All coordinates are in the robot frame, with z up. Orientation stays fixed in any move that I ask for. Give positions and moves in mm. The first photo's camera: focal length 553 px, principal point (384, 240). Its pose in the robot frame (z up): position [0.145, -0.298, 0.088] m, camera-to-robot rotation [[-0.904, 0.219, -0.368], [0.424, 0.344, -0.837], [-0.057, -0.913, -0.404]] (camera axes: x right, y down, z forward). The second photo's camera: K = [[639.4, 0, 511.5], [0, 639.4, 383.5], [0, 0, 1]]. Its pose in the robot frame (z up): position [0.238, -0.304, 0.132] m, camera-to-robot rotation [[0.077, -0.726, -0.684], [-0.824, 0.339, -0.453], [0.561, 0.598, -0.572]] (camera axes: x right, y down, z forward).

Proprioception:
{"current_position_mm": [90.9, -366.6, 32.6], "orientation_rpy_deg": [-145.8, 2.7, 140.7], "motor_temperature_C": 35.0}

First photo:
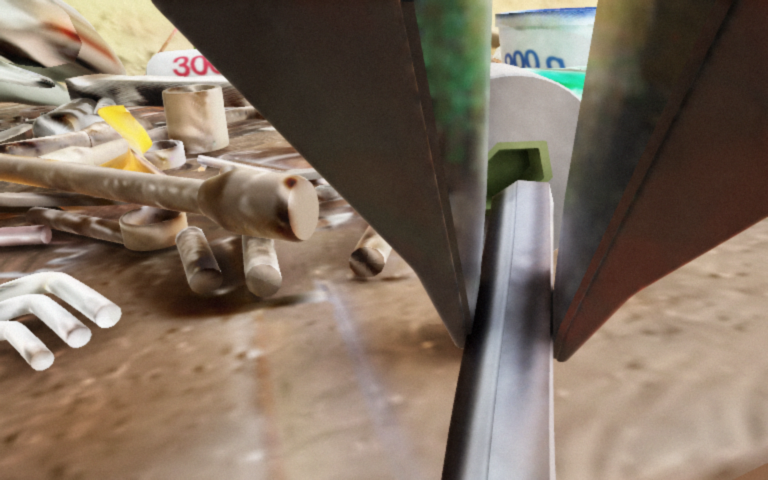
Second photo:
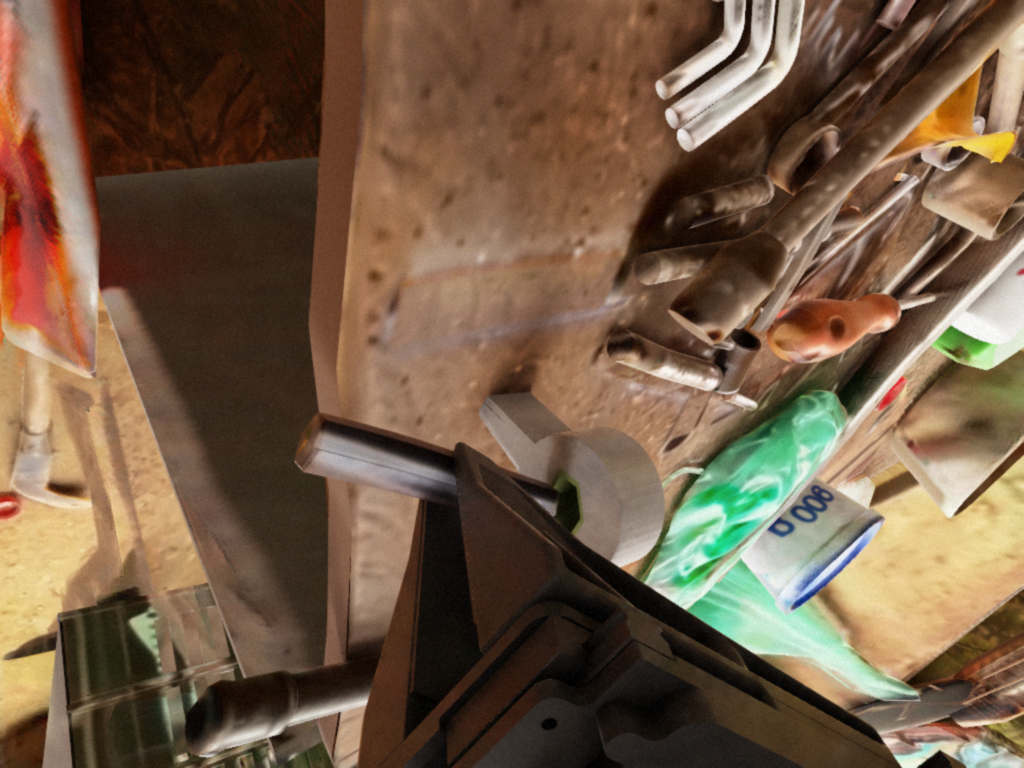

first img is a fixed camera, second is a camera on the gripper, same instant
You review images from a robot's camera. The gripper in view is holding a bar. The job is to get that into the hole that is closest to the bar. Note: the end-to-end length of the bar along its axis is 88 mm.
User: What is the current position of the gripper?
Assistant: [90.9, -366.6, 32.6]

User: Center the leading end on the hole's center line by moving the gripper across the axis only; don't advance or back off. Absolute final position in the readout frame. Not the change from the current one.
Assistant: [94.0, -367.8, 36.4]
